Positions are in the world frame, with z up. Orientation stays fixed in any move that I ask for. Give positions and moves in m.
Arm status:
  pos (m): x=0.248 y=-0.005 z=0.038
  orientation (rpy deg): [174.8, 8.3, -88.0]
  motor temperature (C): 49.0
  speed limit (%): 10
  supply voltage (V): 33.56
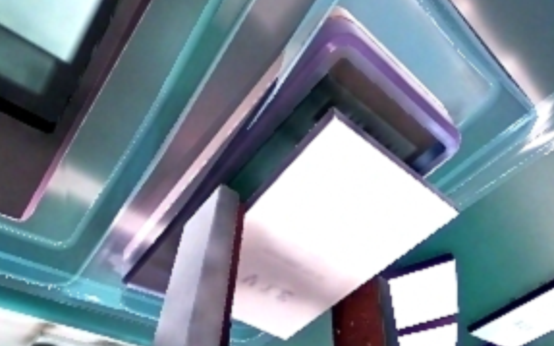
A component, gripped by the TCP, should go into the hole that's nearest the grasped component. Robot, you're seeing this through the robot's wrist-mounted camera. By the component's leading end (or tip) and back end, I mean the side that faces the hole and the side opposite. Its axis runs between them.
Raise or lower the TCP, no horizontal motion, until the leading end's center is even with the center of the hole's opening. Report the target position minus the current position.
x=0.000 y=0.000 z=-0.017
